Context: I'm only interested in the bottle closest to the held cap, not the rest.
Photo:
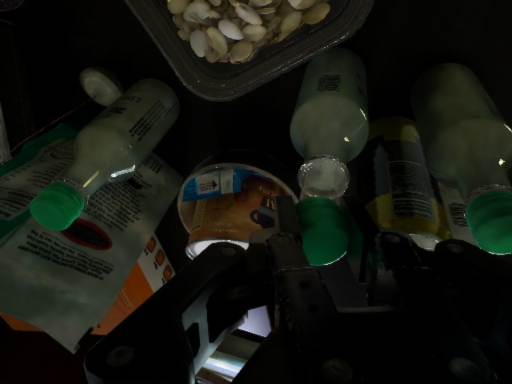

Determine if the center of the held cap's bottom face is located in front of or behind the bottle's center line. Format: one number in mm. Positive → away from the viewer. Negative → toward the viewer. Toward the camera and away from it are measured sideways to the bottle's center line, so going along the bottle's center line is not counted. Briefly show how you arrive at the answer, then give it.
Leading end at (314, 218), bottle at (321, 198)
Gap along the axis ≈ 14.1 mm
Pushed straight on, it lands at (316, 199)
Its miss has a component of 1.5 px away from the viewer
Scale that way ≈ 1.62 px/mm
Offset = 1.5 / 1.62 = 0.9 mm
Answer: 0.9
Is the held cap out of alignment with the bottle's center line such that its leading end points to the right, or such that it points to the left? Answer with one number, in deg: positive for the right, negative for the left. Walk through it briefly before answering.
Leading end at (314, 218)
10 mm back along its center line: (317, 232)
If it were straight, that would be at (312, 233)
The difference has a component of 5.2 px to the right
At about 2.32 px/mm, that's 5.2 / 2.32 = 2.2 mm
Its tail end leans asin(2.2 / 10) = 13° that way, so its leading end points to the left
Answer: -13
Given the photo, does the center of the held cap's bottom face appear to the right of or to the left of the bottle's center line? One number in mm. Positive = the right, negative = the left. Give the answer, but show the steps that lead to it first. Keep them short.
Leading end at (314, 218), bottle at (321, 198)
Gap along the axis ≈ 14.1 mm
Pushed straight on, it lands at (316, 199)
Its miss has a component of 4.1 px to the left
Scale that way ≈ 2.09 px/mm
Offset = 4.1 / 2.09 = 2.0 mm
Answer: -2.0
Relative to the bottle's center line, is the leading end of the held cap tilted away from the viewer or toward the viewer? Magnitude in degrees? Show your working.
Leading end at (314, 218)
10 mm back along its center line: (317, 232)
If it were straight, that would be at (312, 233)
The difference has a component of 1.1 px toward the viewer
At about 1.67 px/mm, that's 1.1 / 1.67 = 0.7 mm
Its tail end leans asin(0.7 / 10) = 4° that way, so its leading end points away from the viewer
Answer: Away, 4°
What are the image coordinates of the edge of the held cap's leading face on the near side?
(316, 196)
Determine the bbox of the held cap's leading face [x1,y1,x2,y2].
[287, 196, 341, 239]
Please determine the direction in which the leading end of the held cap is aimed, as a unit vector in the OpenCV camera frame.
[-0.03, -0.56, 0.83]
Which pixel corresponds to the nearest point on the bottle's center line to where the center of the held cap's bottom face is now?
(318, 217)
